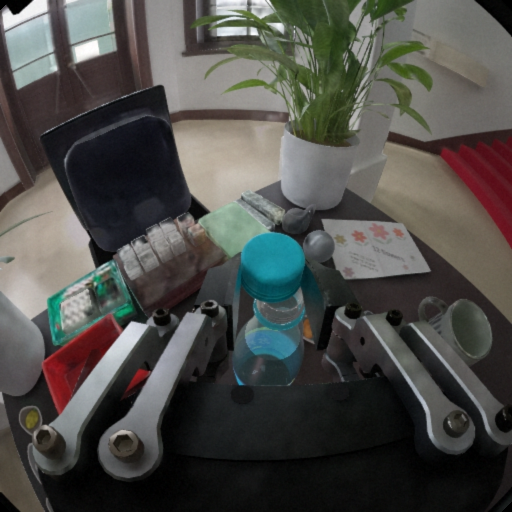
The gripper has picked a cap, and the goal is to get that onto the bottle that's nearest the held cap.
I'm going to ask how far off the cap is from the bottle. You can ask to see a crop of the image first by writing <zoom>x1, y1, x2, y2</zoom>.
<zoom>210, 220, 340, 350</zoom>
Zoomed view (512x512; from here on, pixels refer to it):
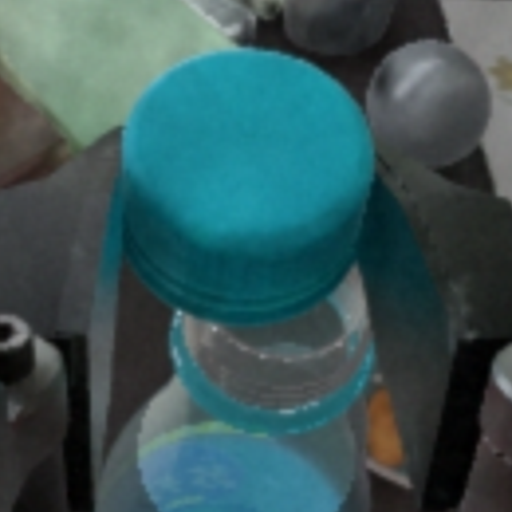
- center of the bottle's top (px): x=285, y=284
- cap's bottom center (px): x=240, y=216
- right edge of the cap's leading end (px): x=361, y=236
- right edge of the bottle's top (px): x=376, y=298
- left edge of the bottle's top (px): x=193, y=268
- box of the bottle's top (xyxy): [194, 209, 375, 367]
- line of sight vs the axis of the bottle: 32°
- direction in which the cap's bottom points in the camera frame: [-0.02, 0.59, 0.81]
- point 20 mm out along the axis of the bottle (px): x=304, y=193
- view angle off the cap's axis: 32°
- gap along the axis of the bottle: 5.2 mm
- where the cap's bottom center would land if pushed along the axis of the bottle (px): x=237, y=238
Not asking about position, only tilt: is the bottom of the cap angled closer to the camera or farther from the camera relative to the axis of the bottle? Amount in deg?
farther, 3°
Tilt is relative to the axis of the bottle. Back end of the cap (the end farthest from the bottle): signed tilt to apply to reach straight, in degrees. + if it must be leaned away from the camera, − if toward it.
3°
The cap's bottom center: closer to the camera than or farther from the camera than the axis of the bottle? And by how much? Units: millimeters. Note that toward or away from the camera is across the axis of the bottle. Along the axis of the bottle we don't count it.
farther, 5.9 mm
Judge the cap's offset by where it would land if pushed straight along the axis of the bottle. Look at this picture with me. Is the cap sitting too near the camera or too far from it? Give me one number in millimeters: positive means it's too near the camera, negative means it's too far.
-5.9 mm
